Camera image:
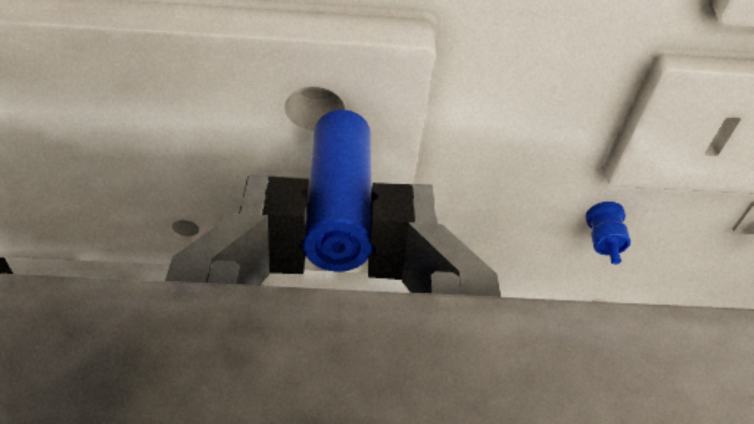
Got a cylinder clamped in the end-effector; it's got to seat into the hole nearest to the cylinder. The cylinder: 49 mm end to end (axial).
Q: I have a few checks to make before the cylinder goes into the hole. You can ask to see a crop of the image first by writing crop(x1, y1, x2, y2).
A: crop(200, 40, 480, 320)
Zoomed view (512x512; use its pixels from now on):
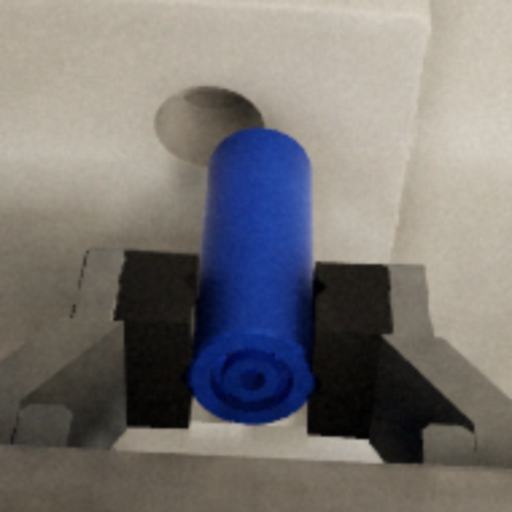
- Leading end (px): (260, 171)
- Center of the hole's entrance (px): (209, 128)
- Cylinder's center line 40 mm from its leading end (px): (253, 334)
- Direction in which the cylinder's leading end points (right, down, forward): [-0.01, -0.62, 0.79]
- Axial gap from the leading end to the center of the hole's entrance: 4.8 mm
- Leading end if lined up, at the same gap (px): (207, 150)
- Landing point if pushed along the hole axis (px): (261, 149)

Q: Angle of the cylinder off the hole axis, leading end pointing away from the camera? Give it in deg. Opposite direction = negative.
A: 13

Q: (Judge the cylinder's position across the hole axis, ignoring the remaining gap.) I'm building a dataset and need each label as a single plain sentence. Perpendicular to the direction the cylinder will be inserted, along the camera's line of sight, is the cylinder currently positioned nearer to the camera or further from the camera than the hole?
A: It is positioned further from the camera.
